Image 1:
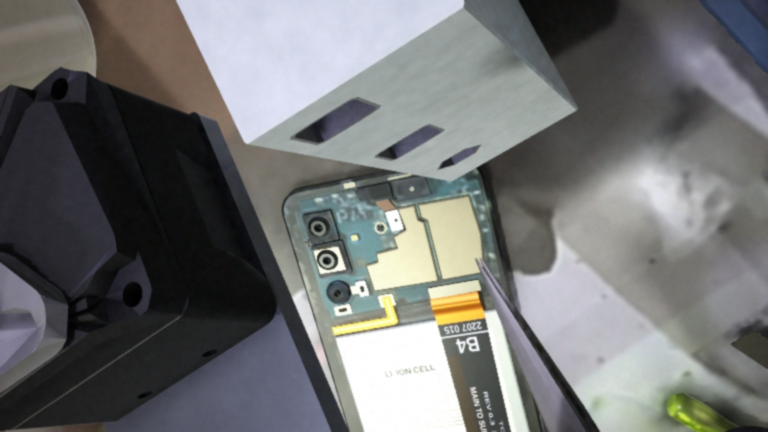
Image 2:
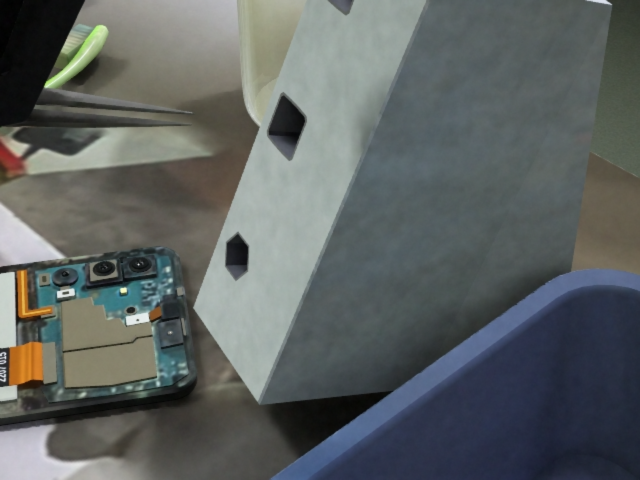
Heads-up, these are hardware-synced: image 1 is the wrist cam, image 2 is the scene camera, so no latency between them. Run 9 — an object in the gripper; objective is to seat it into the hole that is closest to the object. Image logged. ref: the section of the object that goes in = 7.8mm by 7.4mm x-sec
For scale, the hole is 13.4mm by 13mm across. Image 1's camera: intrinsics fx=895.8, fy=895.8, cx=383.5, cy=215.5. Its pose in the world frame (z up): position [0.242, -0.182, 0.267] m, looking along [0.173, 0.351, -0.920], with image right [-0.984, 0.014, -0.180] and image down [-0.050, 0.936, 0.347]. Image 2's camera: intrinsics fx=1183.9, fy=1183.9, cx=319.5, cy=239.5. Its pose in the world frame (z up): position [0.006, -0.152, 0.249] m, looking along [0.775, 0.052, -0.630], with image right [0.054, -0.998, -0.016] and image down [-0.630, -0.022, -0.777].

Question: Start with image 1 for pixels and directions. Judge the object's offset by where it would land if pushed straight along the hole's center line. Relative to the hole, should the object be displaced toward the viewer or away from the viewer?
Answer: Away from the viewer
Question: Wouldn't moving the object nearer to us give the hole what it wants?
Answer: No
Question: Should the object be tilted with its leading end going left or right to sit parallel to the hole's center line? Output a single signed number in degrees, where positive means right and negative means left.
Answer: 1
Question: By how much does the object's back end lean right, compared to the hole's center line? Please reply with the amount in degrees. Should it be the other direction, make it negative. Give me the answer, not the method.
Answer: 1
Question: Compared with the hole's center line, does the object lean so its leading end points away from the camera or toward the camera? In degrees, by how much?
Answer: away, 2°
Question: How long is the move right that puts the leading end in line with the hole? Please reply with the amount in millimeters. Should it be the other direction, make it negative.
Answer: -2
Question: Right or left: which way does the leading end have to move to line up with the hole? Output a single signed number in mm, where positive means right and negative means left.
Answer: -2
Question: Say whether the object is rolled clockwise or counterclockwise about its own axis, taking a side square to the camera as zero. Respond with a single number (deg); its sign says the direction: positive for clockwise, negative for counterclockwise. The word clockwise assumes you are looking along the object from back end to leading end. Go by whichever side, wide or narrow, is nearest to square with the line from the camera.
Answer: -18
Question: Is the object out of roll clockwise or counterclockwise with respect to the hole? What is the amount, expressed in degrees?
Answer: counterclockwise, 5°
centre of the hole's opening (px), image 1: (410, 143)
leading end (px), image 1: (477, 258)
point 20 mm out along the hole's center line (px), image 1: (449, 220)
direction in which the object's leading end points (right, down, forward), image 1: [-0.46, -0.86, 0.21]
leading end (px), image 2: (192, 119)
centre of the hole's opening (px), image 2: (286, 126)
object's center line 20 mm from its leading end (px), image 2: (123, 113)
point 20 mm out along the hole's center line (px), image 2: (223, 122)
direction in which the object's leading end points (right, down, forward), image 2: [0.77, 0.00, 0.63]
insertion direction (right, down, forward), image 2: [0.80, -0.01, 0.60]
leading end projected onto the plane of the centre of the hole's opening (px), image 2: (291, 125)
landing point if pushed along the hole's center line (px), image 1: (415, 138)
